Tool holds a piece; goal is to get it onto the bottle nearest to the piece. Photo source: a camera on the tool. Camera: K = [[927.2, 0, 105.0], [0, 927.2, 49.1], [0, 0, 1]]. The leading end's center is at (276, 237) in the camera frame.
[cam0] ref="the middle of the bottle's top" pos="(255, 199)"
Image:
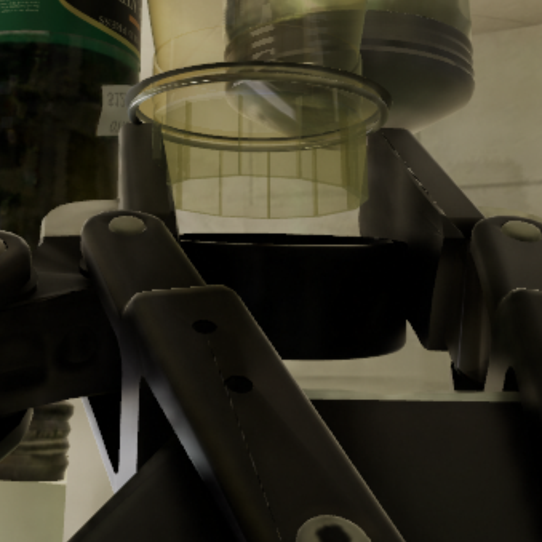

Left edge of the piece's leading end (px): (152, 234)
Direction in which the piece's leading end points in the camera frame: [0.02, -0.99, 0.15]
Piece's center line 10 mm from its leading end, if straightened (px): (277, 301)
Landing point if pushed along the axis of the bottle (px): (276, 205)

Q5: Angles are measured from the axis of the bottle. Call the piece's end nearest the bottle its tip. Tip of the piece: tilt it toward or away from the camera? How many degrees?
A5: Away, 12°

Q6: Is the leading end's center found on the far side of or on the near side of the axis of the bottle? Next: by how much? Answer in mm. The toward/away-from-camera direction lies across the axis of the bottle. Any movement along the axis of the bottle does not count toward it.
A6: 4.6 mm to the far side

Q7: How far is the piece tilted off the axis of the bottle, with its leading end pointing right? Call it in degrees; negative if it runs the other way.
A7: 0
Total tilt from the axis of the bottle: 12 degrees
